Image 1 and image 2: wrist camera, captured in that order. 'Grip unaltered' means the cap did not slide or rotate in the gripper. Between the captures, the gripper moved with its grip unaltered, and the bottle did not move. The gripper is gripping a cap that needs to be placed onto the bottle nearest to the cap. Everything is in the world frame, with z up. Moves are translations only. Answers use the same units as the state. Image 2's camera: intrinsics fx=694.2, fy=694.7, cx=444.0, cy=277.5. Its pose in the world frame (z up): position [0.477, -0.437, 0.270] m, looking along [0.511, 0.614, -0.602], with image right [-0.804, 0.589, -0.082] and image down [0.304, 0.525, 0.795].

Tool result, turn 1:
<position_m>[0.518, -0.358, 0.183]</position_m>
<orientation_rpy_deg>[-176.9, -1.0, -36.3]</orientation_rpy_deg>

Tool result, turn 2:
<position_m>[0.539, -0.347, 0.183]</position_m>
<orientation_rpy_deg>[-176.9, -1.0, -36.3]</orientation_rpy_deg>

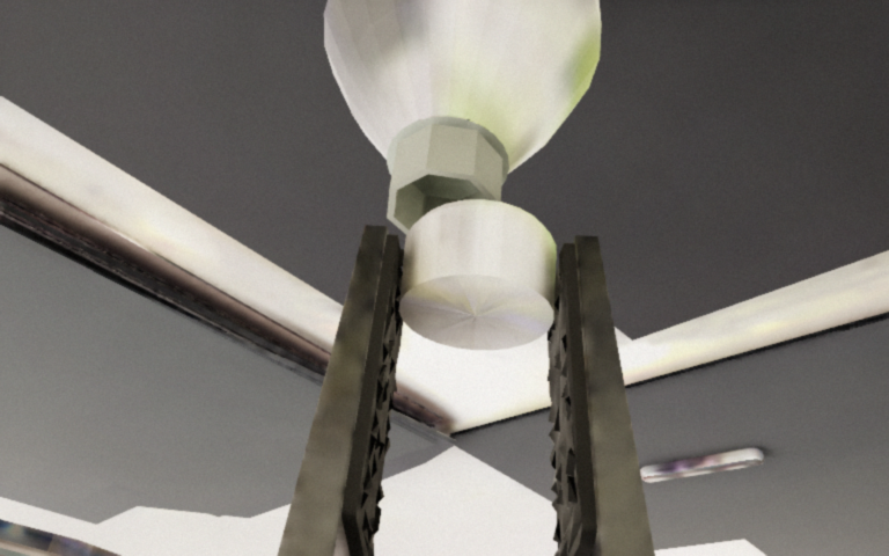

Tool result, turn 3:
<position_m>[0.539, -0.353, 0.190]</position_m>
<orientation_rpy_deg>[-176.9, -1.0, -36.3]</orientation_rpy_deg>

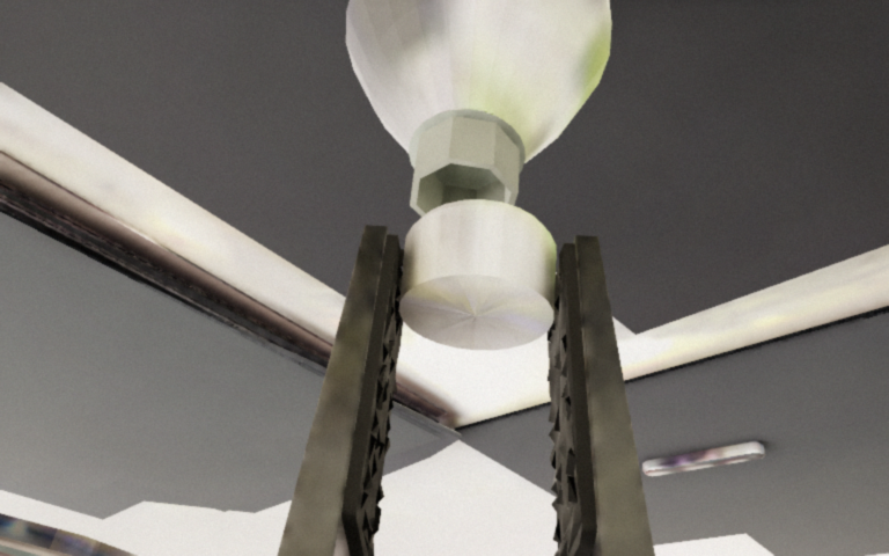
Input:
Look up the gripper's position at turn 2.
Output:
[0.539, -0.347, 0.183]
